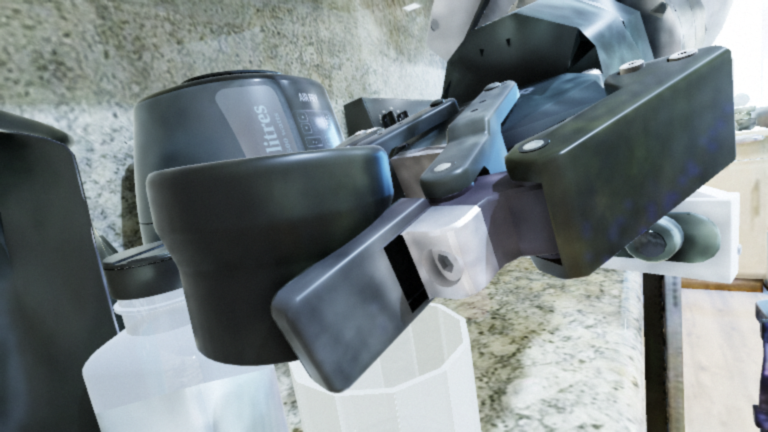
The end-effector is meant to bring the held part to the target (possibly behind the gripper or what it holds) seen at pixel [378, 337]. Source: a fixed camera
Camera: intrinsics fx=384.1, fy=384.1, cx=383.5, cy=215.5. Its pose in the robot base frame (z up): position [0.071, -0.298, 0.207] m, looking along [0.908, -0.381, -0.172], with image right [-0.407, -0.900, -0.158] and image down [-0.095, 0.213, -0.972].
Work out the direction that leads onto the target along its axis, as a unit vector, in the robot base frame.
[0.00, 0.00, -1.00]
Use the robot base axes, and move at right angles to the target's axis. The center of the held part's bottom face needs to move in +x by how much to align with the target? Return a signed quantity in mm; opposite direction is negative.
-14.6
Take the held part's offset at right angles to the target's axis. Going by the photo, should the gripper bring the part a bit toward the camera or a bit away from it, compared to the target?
A bit toward the camera, 11.1 mm.
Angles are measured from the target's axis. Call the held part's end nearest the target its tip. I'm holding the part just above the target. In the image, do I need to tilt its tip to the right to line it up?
Yes
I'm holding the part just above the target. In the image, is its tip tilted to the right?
No
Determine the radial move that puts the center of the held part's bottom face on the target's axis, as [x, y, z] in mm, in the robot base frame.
[-14.6, -14.2, 0.0]
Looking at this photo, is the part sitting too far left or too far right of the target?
It's sitting too far left.
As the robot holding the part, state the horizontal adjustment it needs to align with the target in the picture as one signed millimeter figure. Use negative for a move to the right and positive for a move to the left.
-17.1 mm
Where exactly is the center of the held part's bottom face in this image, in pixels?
x=299, y=315
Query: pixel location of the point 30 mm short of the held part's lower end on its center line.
x=279, y=195
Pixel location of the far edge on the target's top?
x=364, y=304
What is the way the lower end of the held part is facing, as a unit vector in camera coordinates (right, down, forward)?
[0.12, 0.98, 0.16]
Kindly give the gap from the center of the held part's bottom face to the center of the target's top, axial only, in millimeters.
5.1 mm
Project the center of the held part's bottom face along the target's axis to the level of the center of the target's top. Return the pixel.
x=303, y=334
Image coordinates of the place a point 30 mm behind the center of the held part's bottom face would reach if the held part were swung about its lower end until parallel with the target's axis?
x=274, y=196
